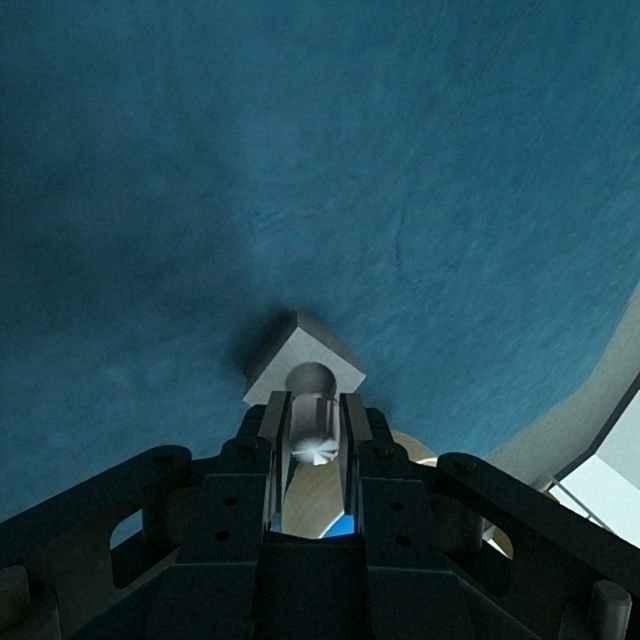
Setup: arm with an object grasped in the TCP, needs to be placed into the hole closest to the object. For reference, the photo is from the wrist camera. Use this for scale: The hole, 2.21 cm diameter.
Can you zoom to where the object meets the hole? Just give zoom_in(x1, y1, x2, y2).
zoom_in(220, 300, 400, 480)
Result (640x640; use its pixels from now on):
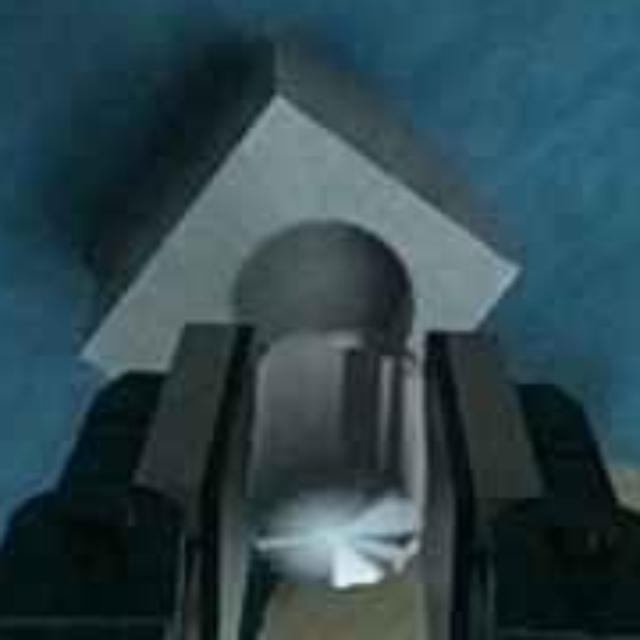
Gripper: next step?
Tilt the object's back end 6.2 degrees right and 21.7 degrees toward the camera, pivoting on its leading end. Move the object 4.6 mm away from the camera. Then guide it straight in.
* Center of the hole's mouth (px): x=322, y=308
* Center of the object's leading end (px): x=340, y=389
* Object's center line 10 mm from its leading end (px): x=337, y=467
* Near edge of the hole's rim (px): x=312, y=219
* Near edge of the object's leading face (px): x=329, y=324
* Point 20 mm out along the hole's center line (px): x=329, y=372
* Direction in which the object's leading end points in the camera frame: [0.02, -0.55, 0.83]
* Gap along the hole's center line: 36.0 mm
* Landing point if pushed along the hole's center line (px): x=326, y=271
